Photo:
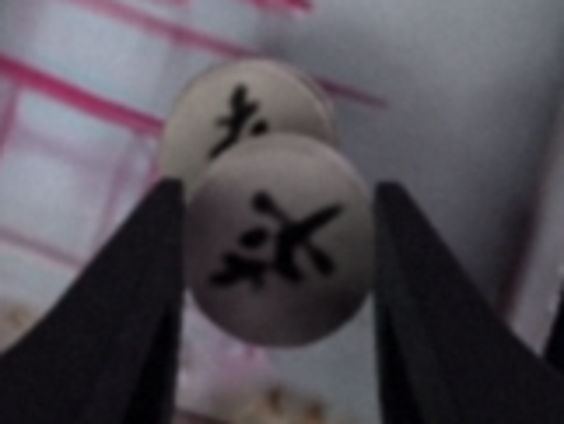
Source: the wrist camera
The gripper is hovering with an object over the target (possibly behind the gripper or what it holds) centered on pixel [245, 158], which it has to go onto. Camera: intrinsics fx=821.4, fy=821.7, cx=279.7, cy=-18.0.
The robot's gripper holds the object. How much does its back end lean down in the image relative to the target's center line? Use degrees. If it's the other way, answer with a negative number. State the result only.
1.2

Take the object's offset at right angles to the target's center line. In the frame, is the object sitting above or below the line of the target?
Below

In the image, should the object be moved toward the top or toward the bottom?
Top
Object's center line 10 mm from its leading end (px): (279, 249)
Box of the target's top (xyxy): [157, 69, 333, 245]
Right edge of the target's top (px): (334, 158)
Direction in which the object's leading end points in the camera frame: [0.01, -0.02, 1.00]

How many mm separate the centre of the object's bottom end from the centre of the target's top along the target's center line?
Can't tell exactly from nearly end-on: about 0 to 12 mm. A look from the side would help.
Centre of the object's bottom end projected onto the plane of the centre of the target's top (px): (280, 212)
